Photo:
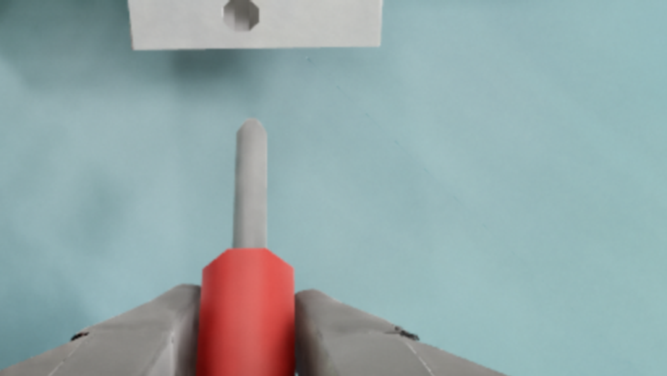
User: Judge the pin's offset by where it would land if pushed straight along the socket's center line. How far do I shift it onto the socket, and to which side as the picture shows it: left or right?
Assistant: 2.1 mm to the left
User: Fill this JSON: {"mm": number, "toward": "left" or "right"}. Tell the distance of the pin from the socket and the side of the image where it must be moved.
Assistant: {"mm": 2.1, "toward": "left"}
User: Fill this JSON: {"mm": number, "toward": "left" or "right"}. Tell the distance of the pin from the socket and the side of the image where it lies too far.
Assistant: {"mm": 2.1, "toward": "right"}
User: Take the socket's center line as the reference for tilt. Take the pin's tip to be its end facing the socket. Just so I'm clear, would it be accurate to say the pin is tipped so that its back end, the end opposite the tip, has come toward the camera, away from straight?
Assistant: No
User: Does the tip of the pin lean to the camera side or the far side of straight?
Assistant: It leans to the camera side, by 3°.
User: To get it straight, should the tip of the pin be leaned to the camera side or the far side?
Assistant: Lean it 3° to the far side.
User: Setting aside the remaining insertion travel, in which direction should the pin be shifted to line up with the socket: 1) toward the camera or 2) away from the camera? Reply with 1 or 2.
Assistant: 1
